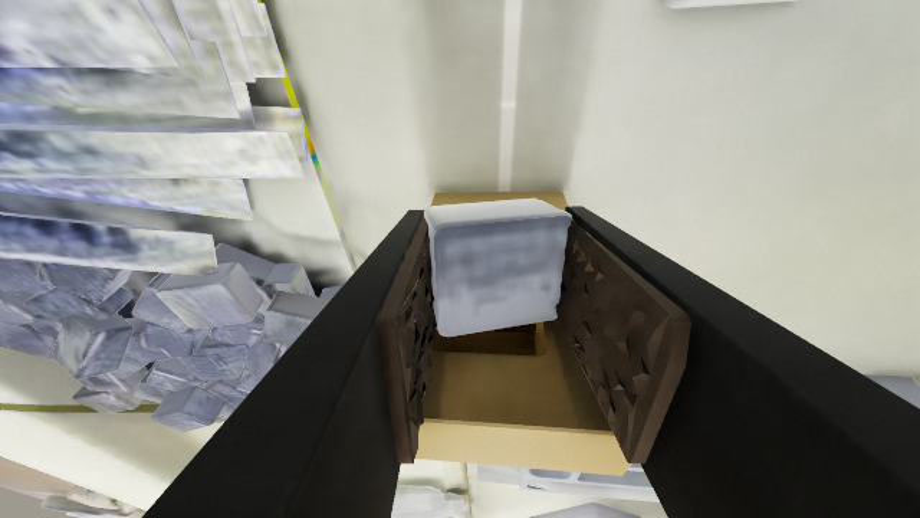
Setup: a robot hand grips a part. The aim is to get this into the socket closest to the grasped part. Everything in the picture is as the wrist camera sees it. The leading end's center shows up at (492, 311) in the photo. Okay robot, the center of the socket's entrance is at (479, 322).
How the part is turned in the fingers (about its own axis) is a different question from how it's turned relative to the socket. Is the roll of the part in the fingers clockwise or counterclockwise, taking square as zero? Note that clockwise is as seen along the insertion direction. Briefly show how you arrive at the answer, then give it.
Across its leading end, its midline runs from (434, 320) to (546, 303)
Square in the fingers, that would run from (434, 312) to (551, 310)
So it's rolled about 14° counterclockwise
Answer: counterclockwise
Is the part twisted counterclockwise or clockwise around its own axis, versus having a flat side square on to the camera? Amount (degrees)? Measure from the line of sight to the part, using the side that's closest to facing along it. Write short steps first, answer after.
Across its leading end, its midline runs from (434, 320) to (546, 303)
Square to the camera, that would run from (434, 309) to (552, 313)
So it's rolled about 19° counterclockwise
Answer: 19° counterclockwise
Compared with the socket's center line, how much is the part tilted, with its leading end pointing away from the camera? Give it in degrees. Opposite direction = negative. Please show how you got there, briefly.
If it were straight, the part would be seen about 41° from end-on
It's seen about 57° from end-on
Its rear end leans 57 - 41 = 16° away from the camera, so its leading end points towards the camera
Answer: -16
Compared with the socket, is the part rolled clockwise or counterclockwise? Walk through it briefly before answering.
Across its leading end, its midline runs from (434, 320) to (546, 303)
Matched to the socket, that would run from (434, 309) to (552, 313)
So it's rolled about 19° counterclockwise
Answer: counterclockwise
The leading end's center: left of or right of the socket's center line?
right
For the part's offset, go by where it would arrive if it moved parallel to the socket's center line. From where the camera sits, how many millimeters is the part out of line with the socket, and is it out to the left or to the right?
3.3 mm, to the right
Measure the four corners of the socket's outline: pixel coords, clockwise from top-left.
(425, 294), (539, 297), (548, 356), (411, 350)
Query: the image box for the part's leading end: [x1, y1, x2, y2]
[429, 288, 562, 341]
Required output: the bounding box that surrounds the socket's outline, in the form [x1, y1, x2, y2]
[411, 294, 548, 356]
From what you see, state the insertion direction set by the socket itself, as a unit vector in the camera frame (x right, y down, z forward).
[0.05, 0.78, 0.63]
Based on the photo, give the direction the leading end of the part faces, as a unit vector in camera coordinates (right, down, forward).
[0.03, 0.92, 0.40]
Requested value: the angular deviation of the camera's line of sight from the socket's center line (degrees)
39
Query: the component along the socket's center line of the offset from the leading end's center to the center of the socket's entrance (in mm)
4.6
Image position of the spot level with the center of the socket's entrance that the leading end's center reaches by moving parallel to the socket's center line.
(492, 322)
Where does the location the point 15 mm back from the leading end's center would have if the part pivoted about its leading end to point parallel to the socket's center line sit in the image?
(493, 268)
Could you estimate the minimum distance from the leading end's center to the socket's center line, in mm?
3.3
